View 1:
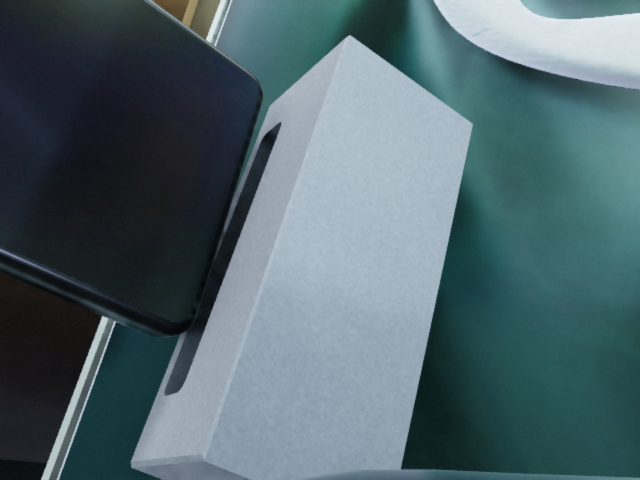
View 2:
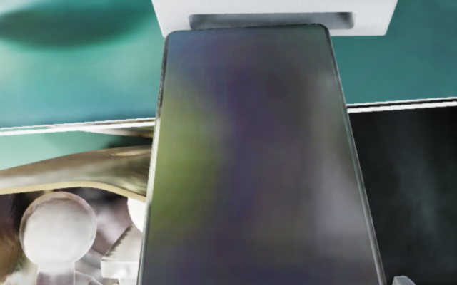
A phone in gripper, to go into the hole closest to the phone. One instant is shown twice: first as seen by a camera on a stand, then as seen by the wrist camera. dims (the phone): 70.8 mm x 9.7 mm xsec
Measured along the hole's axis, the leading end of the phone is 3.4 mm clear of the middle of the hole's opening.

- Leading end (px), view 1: (223, 206)
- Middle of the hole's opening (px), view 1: (227, 247)
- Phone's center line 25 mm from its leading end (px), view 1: (134, 154)
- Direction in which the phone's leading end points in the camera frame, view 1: [0.72, 0.44, 0.54]
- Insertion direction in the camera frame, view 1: [0.80, 0.46, 0.38]
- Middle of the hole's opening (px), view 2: (270, 21)
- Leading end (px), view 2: (246, 33)
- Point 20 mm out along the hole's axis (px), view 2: (270, 58)
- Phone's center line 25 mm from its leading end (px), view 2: (248, 73)
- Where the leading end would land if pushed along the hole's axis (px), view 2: (246, 27)
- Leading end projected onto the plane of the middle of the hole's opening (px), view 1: (235, 213)
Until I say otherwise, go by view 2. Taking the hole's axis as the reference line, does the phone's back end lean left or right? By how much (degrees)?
4° right
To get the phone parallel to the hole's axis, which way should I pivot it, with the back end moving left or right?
Left
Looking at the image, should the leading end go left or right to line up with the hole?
Right
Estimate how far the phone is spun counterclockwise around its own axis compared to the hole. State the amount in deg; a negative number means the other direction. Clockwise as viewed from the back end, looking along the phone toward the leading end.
-1
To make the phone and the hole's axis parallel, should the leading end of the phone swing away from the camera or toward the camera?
Toward
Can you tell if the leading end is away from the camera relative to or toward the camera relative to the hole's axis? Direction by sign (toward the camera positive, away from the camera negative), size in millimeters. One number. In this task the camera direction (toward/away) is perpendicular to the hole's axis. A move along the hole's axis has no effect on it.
-4
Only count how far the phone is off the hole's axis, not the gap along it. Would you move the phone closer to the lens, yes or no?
Yes
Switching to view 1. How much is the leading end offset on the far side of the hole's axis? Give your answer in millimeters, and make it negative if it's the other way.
+8
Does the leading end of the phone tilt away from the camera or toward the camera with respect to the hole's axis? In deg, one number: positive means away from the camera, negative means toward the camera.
+10
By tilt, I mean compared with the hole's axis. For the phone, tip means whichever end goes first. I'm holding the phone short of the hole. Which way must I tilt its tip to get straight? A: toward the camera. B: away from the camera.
A
